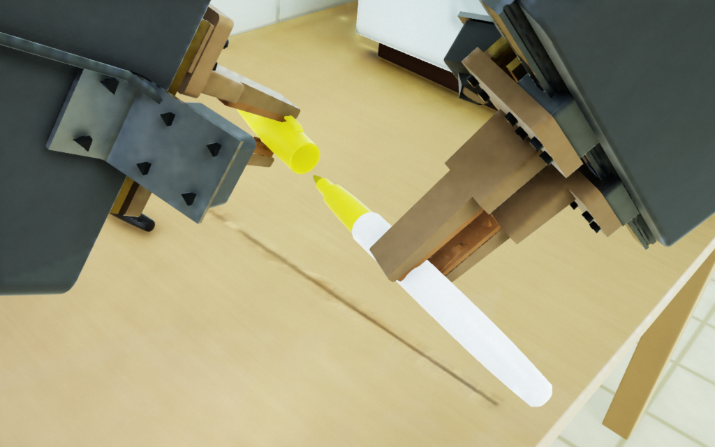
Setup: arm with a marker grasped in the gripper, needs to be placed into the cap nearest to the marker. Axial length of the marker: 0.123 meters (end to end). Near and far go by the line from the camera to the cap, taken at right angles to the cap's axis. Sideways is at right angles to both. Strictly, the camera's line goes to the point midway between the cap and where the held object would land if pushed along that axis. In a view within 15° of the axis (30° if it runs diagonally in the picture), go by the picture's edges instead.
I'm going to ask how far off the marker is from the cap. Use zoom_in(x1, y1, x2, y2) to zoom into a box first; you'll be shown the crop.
zoom_in(270, 130, 370, 230)
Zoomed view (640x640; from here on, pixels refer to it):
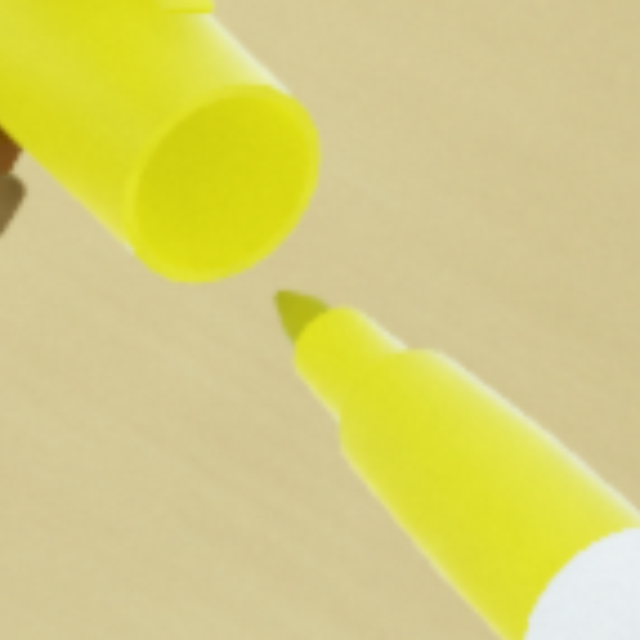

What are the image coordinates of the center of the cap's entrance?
(222, 184)

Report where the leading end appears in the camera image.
(281, 296)

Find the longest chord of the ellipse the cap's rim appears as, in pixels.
197 px

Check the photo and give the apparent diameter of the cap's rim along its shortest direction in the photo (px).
147 px

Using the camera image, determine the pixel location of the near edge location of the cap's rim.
(168, 130)

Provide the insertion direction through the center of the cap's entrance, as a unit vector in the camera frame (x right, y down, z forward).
[-0.53, -0.52, 0.67]

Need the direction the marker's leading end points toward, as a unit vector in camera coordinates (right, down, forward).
[-0.54, -0.52, 0.66]

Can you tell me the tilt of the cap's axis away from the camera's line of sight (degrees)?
41.5°

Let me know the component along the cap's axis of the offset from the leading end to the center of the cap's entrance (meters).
0.0038 m

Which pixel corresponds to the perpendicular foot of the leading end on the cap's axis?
(254, 214)

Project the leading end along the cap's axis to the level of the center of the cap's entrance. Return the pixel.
(249, 265)

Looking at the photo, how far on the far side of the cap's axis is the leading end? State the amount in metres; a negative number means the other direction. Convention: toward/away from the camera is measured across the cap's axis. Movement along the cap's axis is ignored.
0.0060

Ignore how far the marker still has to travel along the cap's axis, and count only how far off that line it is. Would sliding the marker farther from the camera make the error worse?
Yes

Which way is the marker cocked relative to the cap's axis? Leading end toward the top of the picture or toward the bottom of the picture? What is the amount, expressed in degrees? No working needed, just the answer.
Down, 0.4°

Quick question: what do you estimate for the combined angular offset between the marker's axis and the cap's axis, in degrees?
0.6°

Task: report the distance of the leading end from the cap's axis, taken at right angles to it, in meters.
0.0065 m
